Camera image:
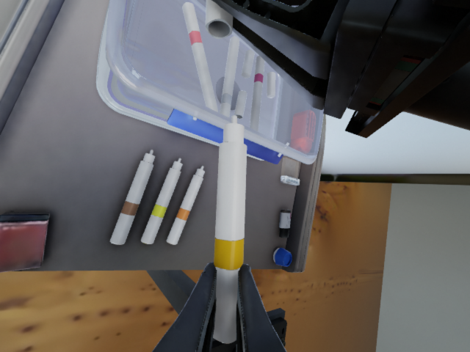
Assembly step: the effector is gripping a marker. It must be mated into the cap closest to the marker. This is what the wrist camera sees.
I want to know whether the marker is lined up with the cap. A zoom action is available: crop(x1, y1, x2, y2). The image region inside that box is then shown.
crop(120, 0, 340, 220)
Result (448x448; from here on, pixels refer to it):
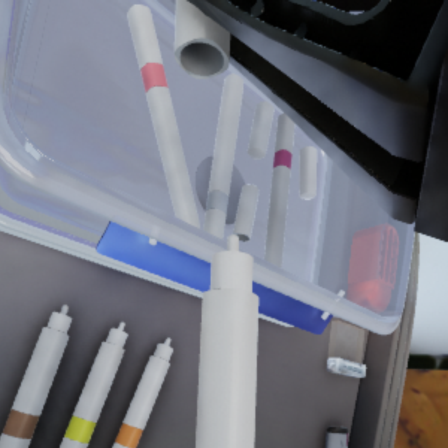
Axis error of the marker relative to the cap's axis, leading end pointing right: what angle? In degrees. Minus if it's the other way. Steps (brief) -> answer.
Leading end at (233, 234)
50 mm back along its center line: (225, 438)
If it were straight, that would be at (226, 435)
The difference has a component of 1.9 px left
At about 4.14 px/mm, that's 1.9 / 4.14 = 0.5 mm
Its back end leans asin(0.5 / 50) = 1° that way, so its leading end points right
Final answer: 1
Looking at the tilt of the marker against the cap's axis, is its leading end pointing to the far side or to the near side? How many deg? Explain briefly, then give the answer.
Leading end at (233, 234)
50 mm back along its center line: (225, 438)
If it were straight, that would be at (226, 435)
The difference has a component of 4.6 px to the near side
At about 0.82 px/mm, that's 4.6 / 0.82 = 5.6 mm
Its back end leans asin(5.6 / 50) = 6° that way, so its leading end points to the far side
Final answer: Far side, 6°
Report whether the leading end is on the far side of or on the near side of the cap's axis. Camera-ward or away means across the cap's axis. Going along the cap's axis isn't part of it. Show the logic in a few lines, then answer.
Leading end at (233, 234), cap at (202, 59)
Gap along the axis ≈ 43.6 mm
Pushed straight in, it lands at (239, 60)
Its miss has a component of 2.8 px to the near side
Scale that way ≈ 3.01 px/mm
Offset = 2.8 / 3.01 = 0.9 mm
Final answer: Near side
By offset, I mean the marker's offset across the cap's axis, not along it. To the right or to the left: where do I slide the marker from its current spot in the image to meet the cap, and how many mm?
To the left, 9.3 mm
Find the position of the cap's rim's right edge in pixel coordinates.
(224, 61)
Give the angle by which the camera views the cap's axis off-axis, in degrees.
53°
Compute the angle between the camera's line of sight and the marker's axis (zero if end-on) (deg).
66°
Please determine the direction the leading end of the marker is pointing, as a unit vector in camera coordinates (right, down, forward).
[0.04, -0.99, 0.12]
